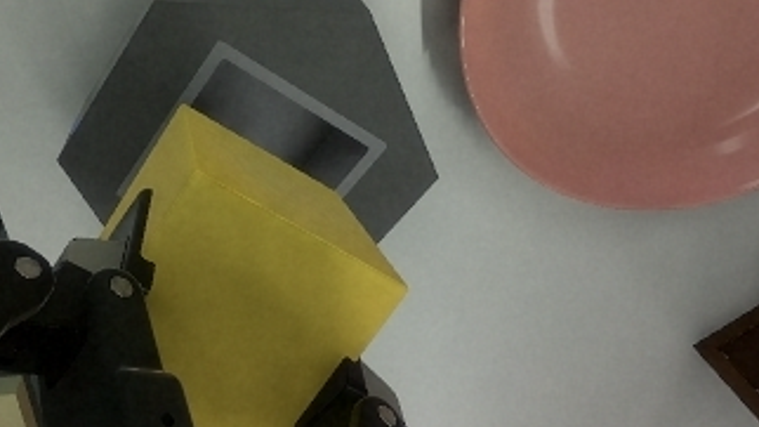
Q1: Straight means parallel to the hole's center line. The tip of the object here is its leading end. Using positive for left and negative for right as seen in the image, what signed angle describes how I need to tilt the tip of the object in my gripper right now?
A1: -6°
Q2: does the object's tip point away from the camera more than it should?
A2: yes
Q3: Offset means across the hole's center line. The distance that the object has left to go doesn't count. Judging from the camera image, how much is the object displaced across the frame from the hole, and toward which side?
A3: 13 mm toward the left
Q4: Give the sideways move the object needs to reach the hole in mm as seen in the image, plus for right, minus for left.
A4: +13 mm
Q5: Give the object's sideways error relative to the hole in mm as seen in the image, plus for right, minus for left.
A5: -13 mm
